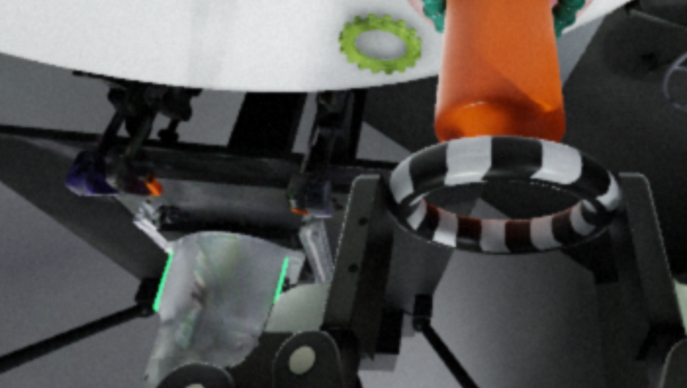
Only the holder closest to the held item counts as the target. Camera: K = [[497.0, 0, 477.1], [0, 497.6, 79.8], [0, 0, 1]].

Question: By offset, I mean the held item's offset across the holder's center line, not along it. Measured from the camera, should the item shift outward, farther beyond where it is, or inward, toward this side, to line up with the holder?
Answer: Outward

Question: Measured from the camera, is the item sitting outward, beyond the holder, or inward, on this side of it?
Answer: Inward
